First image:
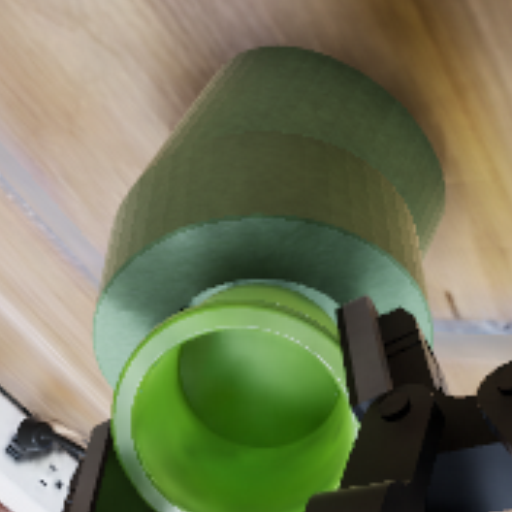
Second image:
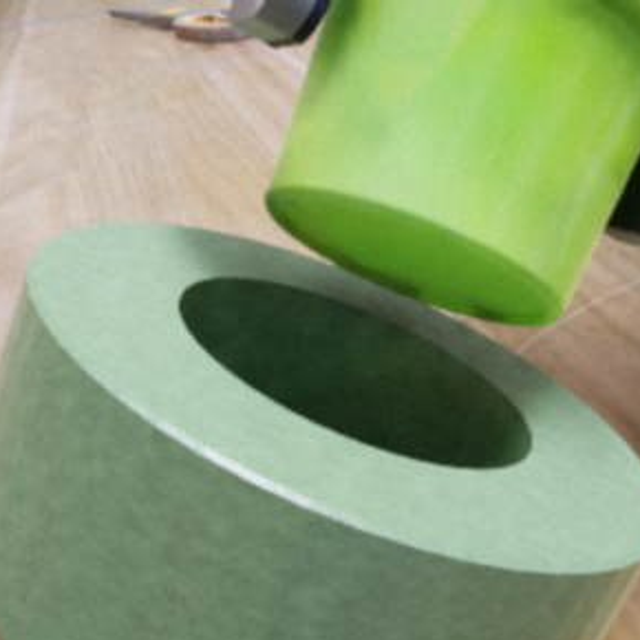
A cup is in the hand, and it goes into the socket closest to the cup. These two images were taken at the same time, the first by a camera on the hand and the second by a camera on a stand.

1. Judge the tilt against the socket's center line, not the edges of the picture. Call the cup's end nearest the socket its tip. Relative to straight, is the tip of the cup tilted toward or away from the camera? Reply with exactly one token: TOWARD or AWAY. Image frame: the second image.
TOWARD

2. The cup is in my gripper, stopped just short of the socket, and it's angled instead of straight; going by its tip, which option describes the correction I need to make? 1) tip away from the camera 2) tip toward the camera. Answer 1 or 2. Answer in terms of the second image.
1

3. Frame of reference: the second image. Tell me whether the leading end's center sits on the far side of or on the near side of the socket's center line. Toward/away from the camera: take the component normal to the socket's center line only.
Far side

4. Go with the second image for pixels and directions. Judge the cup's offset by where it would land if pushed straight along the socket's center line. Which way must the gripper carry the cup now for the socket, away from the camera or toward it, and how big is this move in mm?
Toward the camera, 7.6 mm.

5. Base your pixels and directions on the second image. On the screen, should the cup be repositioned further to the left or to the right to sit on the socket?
It should be repositioned further to the left.

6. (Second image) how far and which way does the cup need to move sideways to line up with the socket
0.7 mm left

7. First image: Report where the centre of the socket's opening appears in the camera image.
[262, 351]

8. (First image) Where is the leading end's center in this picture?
[260, 368]

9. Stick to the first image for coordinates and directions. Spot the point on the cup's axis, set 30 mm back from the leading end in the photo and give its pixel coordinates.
[244, 423]

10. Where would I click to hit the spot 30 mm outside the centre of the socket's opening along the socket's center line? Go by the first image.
[261, 450]

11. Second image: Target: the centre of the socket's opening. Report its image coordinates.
[358, 364]

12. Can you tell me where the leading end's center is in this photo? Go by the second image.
[409, 263]

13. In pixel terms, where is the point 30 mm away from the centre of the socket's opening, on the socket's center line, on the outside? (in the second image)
[458, 137]

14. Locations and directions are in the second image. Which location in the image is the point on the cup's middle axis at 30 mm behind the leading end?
[495, 52]

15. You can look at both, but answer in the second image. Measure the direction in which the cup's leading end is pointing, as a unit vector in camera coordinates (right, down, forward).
[-0.38, 0.92, -0.10]

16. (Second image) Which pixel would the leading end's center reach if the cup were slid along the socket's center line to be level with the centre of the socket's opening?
[371, 349]

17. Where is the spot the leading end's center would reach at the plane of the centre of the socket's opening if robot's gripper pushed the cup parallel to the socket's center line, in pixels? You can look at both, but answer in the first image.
[261, 329]
